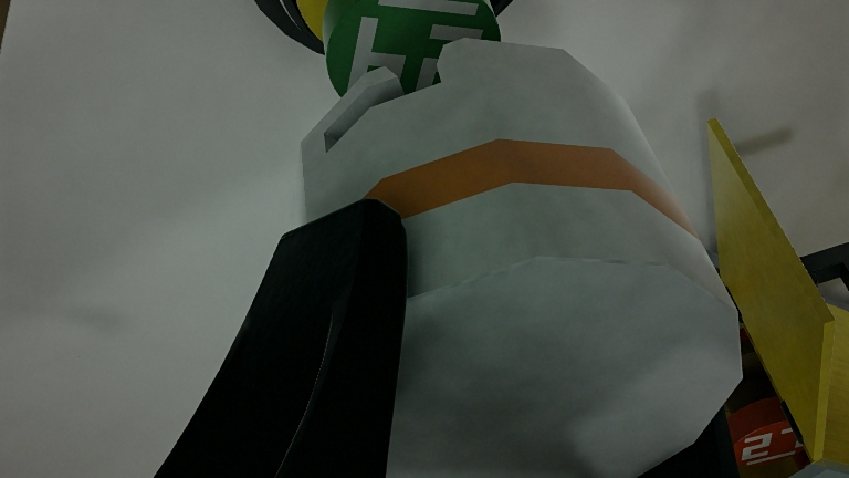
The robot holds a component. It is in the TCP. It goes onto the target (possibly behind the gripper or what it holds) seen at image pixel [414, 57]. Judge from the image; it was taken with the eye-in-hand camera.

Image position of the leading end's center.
(466, 190)
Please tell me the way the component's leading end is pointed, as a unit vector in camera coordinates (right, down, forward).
[-0.15, -0.70, 0.70]
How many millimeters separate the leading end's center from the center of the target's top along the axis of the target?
22.5 mm
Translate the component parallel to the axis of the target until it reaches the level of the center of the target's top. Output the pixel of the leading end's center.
(444, 111)
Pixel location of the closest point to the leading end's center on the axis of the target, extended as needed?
(434, 136)
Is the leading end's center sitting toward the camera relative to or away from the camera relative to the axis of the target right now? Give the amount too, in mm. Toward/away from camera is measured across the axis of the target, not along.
Away, 14.6 mm
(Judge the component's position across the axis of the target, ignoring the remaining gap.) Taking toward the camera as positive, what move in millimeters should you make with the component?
14.6 mm
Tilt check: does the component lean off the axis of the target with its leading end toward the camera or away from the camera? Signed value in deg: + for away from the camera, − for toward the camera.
3
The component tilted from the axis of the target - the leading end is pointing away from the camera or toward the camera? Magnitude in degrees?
Away, 3°
